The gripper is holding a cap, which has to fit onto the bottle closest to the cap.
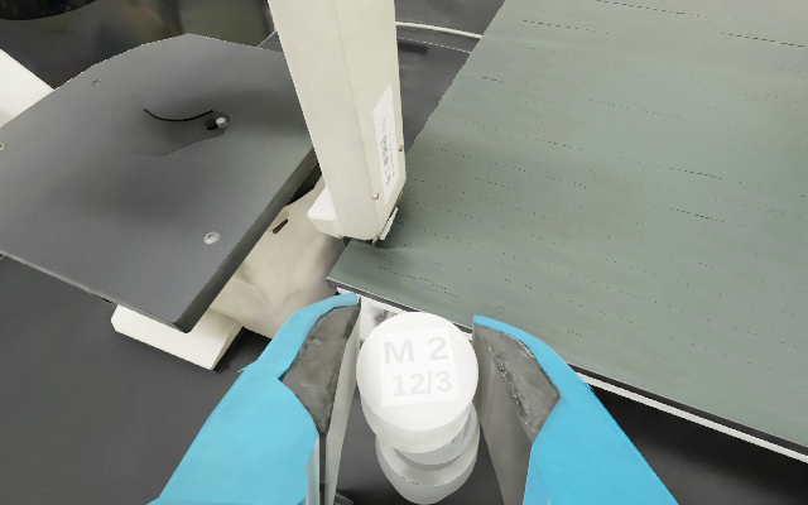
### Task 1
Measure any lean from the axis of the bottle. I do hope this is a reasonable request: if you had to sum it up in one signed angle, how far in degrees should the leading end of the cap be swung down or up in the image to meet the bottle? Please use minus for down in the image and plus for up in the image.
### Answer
+3.4°
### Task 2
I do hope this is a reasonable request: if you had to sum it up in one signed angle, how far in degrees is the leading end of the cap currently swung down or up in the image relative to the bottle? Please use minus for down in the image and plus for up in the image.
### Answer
-3.4°
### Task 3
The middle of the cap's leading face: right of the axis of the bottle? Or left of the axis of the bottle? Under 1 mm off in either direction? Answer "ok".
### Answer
left
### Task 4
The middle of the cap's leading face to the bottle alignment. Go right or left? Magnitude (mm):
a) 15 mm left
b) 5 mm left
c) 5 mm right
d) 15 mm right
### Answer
c
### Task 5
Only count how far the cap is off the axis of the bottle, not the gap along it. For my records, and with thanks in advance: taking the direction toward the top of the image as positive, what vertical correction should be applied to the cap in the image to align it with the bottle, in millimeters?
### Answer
-6 mm
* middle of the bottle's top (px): [429, 412]
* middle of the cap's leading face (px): [416, 392]
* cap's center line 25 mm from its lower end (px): [417, 366]
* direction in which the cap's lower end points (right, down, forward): [0.01, 0.62, 0.78]
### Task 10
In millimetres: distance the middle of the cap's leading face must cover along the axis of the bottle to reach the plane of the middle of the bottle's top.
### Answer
Unclear from nearly end-on: probably 0 to 6 mm. A look from the side would help.
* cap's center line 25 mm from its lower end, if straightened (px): [415, 371]
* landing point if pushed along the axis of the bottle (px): [416, 395]
